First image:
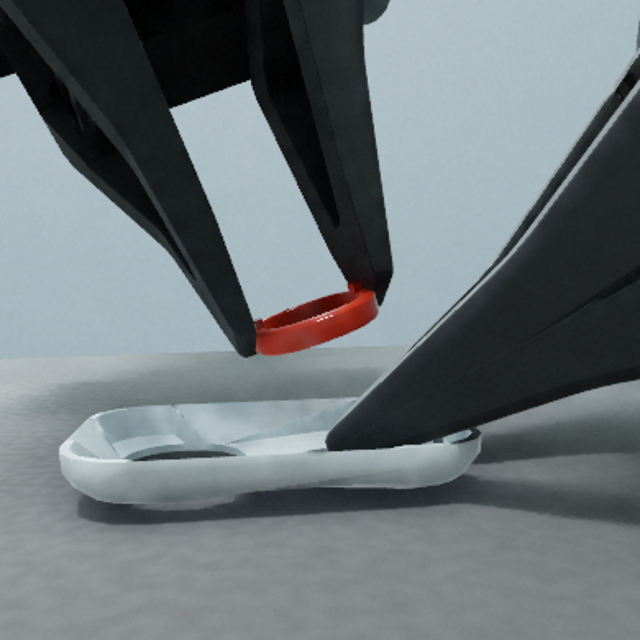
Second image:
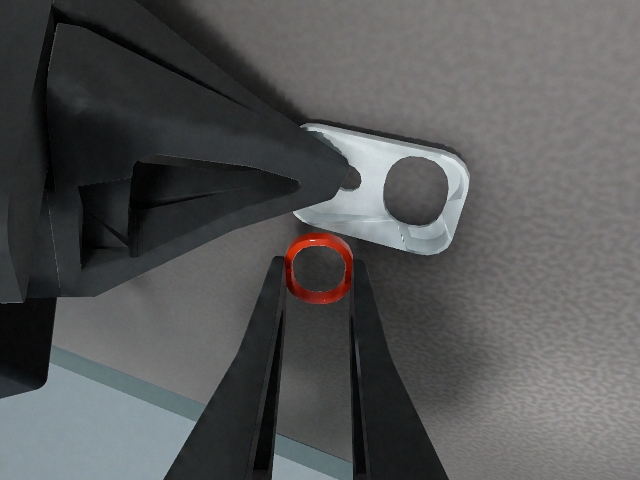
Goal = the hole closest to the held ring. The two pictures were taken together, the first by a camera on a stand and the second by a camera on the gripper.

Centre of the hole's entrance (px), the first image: (269, 425)
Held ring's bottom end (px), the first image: (315, 331)
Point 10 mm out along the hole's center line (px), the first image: (267, 353)
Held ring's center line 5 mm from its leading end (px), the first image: (306, 304)
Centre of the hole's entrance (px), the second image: (369, 193)
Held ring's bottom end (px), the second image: (318, 265)
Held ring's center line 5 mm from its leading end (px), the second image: (318, 276)
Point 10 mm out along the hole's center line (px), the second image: (359, 213)
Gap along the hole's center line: 11.3 mm
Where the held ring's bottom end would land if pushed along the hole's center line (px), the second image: (330, 243)
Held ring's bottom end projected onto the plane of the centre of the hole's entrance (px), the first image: (315, 395)

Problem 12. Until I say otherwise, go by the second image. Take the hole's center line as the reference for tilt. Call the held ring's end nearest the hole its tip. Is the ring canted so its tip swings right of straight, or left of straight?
Left

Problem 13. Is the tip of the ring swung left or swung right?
It's swung left.

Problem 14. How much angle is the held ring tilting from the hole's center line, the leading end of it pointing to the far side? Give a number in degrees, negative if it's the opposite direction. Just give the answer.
8

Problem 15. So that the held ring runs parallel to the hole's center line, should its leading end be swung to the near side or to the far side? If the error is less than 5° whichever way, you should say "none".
Near side

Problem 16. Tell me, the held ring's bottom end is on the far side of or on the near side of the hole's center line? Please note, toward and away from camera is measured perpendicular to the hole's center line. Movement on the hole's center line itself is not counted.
Far side

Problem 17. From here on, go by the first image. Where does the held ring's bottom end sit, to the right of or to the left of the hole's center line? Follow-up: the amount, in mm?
7.5 mm right

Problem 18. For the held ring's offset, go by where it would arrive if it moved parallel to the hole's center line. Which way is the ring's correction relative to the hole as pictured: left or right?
Left

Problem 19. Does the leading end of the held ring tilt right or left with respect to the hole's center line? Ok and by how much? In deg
18° right

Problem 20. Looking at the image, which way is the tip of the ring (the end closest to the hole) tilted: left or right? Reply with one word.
right
